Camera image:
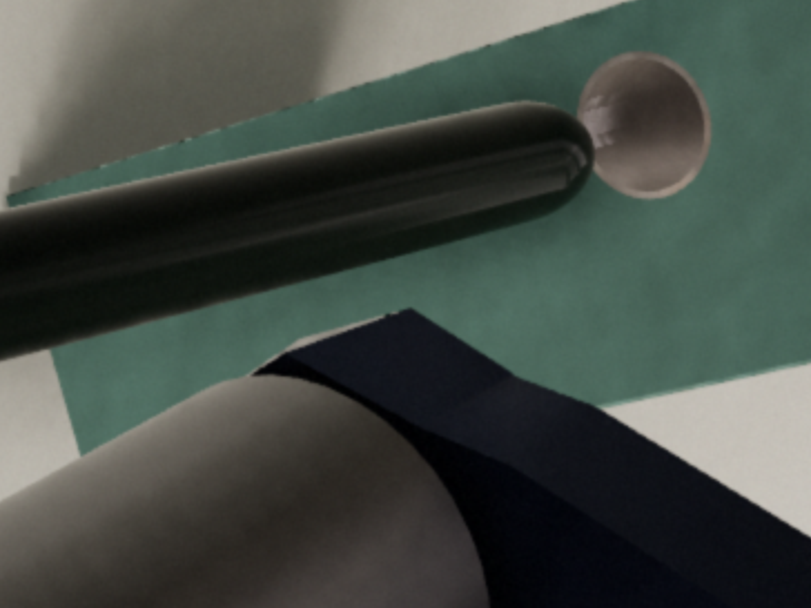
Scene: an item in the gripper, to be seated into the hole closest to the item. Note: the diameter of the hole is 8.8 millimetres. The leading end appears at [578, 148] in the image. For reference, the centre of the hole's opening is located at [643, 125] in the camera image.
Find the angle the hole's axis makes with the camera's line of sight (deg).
28°
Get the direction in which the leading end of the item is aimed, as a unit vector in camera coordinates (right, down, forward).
[0.65, -0.15, 0.74]
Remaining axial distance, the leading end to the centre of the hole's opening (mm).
5 mm
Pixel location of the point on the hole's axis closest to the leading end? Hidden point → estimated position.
[605, 136]
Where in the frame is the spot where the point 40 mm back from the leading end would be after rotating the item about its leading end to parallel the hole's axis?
[218, 257]
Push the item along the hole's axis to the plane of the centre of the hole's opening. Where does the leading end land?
[616, 136]
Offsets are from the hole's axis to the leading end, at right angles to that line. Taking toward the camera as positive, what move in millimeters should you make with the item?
2 mm
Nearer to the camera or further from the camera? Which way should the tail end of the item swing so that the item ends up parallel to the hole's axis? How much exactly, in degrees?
Nearer, 8°
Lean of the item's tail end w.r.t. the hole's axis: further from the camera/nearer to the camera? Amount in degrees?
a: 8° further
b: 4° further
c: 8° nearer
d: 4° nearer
a
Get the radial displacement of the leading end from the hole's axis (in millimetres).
2 mm
